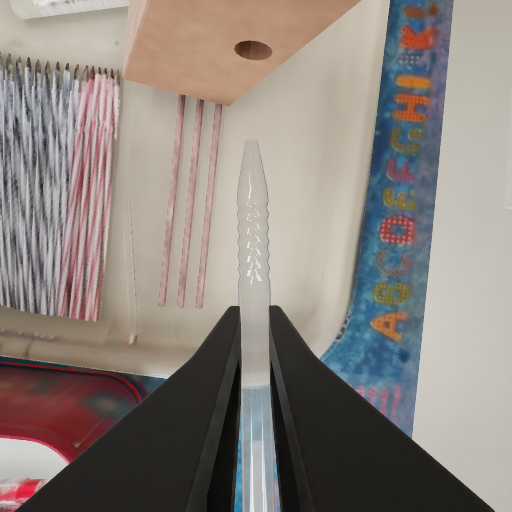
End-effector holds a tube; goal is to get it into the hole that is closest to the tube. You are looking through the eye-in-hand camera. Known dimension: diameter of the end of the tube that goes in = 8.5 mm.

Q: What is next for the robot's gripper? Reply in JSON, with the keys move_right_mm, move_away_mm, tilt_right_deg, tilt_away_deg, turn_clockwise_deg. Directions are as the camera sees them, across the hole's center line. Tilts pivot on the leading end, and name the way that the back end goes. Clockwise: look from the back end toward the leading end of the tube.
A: {"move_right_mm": -2.1, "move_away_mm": 4.1, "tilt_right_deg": -7, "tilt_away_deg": 1, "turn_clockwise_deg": 0}
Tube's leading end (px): [251, 140]
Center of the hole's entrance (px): [253, 50]
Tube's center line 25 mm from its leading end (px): [253, 224]
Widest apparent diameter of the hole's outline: 38 px
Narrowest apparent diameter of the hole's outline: 19 px
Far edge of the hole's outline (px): [252, 60]
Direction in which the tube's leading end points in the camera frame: [-0.02, -1.00, 0.00]
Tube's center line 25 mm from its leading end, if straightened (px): [243, 224]
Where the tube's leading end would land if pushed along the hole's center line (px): [260, 44]
